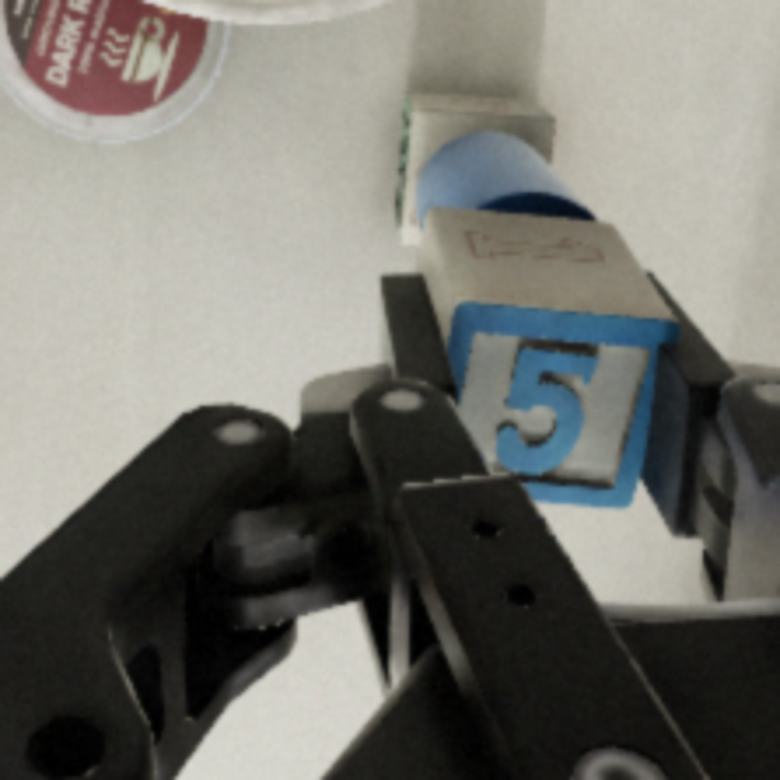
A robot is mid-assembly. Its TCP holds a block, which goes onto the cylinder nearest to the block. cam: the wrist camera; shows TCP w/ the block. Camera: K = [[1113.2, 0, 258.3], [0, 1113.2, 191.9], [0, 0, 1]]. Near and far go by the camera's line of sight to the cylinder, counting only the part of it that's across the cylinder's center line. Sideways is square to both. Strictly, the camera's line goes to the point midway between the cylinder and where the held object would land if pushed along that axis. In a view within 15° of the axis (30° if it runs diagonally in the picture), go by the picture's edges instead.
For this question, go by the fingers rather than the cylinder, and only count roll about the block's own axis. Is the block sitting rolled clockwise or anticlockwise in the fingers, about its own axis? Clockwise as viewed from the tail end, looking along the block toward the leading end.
clockwise

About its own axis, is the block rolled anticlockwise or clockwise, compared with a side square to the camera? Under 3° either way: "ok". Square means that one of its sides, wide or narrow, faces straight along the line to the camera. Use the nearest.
clockwise

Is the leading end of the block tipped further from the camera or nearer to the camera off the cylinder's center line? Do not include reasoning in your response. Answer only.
nearer
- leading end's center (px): (505, 300)
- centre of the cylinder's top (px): (528, 281)
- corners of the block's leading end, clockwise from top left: (426, 204), (618, 223), (578, 390), (398, 373)
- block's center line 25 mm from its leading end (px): (539, 388)
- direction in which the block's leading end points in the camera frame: [0.02, -0.38, 0.92]
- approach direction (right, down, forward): [0.08, -0.21, 0.97]
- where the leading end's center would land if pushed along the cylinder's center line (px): (500, 291)
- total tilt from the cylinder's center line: 10.9°
